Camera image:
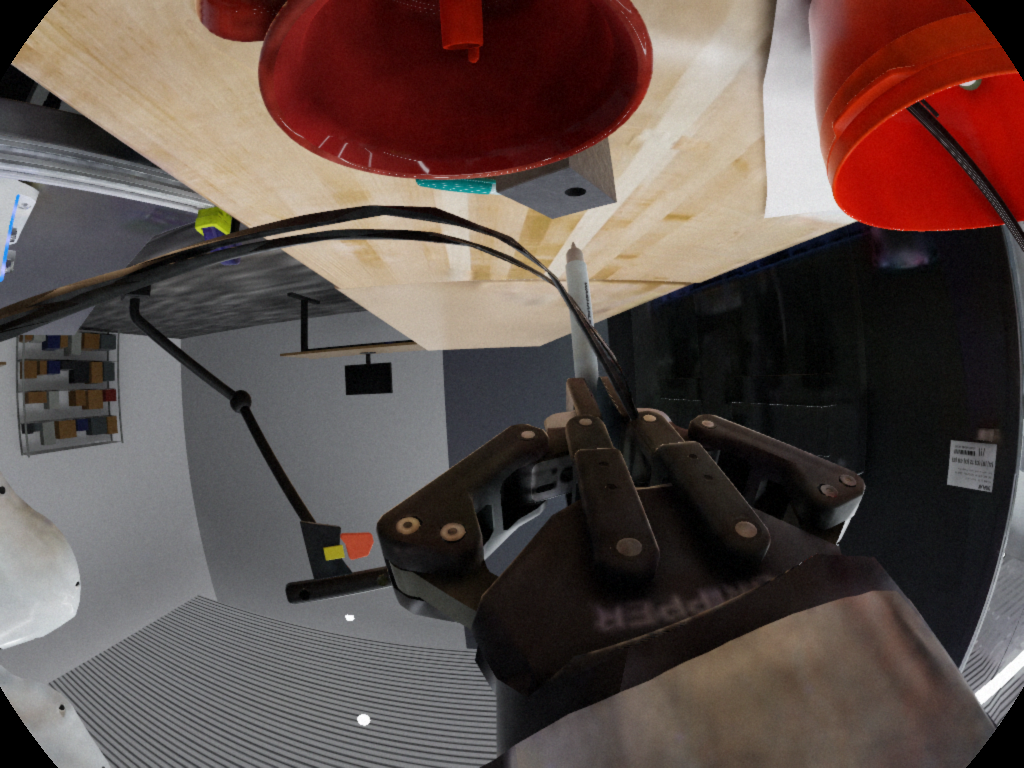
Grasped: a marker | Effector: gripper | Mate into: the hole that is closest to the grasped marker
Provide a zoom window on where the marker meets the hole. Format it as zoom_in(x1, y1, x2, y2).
zoom_in(500, 150, 670, 320)
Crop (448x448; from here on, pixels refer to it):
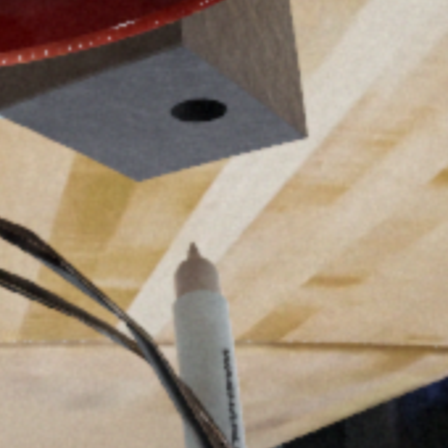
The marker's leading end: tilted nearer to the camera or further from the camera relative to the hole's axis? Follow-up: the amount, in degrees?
further, 19°
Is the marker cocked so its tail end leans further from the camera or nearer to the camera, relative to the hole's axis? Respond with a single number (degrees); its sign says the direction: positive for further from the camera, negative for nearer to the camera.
-19
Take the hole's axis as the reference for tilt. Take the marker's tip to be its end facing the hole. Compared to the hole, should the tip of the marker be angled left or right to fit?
Right.
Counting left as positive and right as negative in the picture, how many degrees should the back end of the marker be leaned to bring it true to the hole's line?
2°
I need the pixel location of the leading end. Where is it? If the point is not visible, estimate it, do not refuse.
(192, 243)
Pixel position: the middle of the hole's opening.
(198, 110)
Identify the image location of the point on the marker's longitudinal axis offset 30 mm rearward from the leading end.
(208, 377)
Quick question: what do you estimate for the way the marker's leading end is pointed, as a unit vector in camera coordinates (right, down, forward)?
[-0.02, -0.95, 0.31]
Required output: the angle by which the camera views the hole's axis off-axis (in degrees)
65°
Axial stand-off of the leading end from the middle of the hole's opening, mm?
27 mm
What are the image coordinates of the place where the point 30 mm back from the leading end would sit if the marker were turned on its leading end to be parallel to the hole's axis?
(203, 396)
